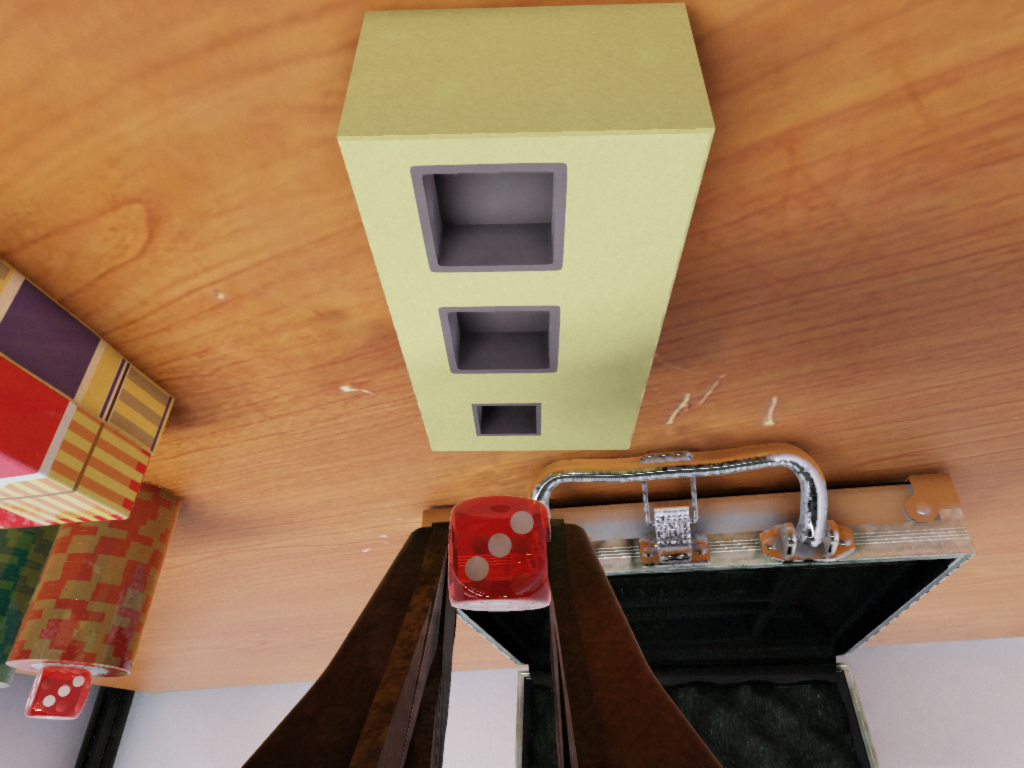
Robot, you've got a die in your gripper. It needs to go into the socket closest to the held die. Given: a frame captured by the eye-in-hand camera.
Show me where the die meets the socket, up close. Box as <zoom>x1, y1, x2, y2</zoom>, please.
<zoom>210, 268, 710, 768</zoom>
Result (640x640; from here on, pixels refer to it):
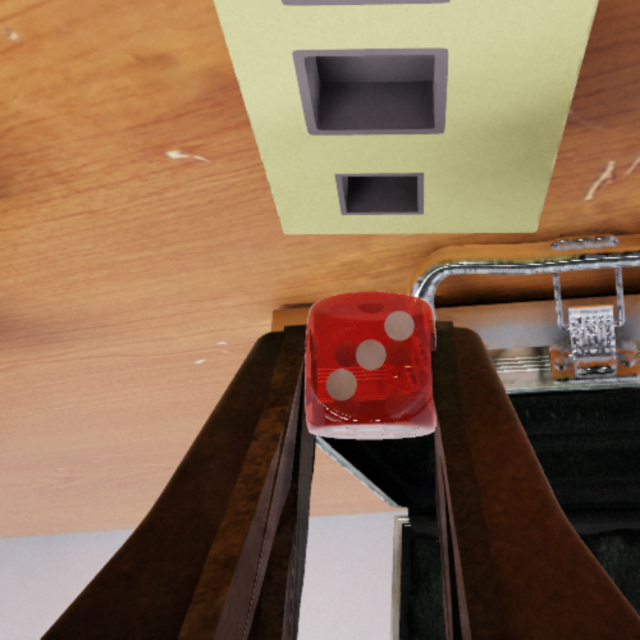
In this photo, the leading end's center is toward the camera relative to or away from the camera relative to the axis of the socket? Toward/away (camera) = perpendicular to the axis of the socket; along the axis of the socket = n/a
away
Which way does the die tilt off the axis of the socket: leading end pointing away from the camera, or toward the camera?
toward
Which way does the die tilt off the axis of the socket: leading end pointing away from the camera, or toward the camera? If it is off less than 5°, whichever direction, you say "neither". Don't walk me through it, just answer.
toward
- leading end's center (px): (371, 306)
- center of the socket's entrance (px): (373, 94)
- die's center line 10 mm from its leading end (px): (371, 384)
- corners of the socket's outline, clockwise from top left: (302, 56), (437, 54), (435, 129), (316, 130)
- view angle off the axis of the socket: 54°
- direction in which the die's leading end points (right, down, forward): [-0.01, -0.90, 0.43]
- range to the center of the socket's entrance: 12.6 cm
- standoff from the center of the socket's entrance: 32.8 mm
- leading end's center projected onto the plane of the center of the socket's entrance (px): (375, 102)
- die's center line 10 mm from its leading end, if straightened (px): (370, 382)
